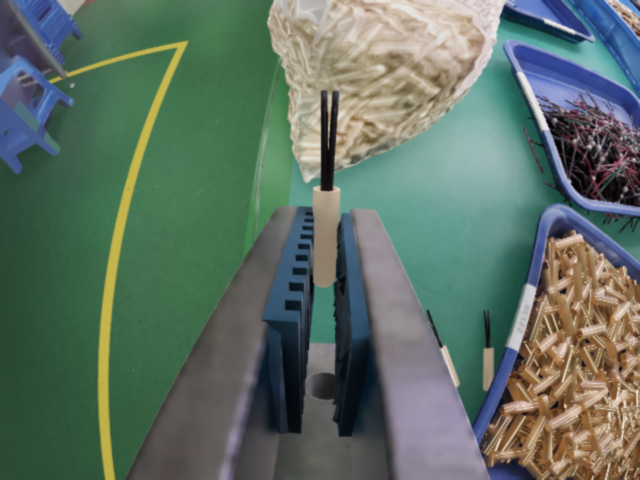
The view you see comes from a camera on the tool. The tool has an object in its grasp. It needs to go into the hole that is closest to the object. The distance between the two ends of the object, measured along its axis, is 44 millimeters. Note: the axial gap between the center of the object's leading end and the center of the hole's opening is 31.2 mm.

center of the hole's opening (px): (325, 385)
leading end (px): (323, 283)
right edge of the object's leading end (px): (335, 284)
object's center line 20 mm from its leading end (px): (326, 202)
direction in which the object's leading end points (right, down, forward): [-0.03, 0.92, 0.39]
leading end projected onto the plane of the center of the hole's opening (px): (317, 379)
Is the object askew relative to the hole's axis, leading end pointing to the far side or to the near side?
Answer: far side
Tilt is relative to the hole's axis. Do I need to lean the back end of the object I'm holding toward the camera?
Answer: No.
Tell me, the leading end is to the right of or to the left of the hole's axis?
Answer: left
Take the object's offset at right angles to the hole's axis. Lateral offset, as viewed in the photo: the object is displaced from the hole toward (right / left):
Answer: Left
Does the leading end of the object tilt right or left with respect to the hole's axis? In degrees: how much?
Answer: 1° right
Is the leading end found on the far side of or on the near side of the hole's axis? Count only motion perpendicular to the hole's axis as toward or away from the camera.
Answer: far side
